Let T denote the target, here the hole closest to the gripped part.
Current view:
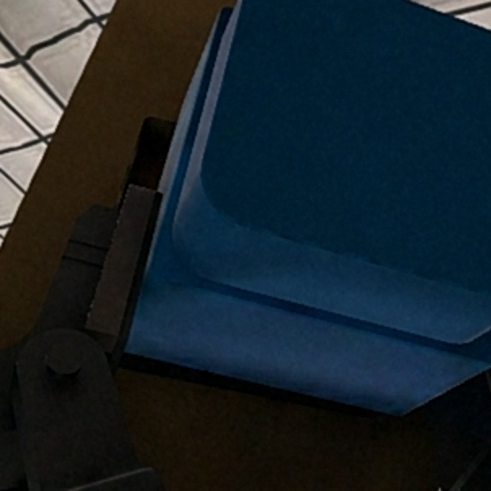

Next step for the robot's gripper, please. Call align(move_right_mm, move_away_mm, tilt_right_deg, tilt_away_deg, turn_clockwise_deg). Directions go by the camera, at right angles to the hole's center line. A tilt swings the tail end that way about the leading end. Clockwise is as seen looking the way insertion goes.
align(-7.0, 0.8, -6, 5, 0)
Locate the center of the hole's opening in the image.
(250, 249)
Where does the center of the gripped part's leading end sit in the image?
(284, 244)
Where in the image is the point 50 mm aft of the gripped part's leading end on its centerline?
(374, 129)
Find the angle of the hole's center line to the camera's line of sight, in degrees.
34°
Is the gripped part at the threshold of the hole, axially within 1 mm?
No
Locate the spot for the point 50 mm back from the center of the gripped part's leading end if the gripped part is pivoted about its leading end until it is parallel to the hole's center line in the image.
(355, 99)
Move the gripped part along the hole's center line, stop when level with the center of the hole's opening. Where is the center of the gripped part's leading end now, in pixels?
(275, 264)
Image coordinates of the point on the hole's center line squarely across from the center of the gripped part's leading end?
(258, 229)
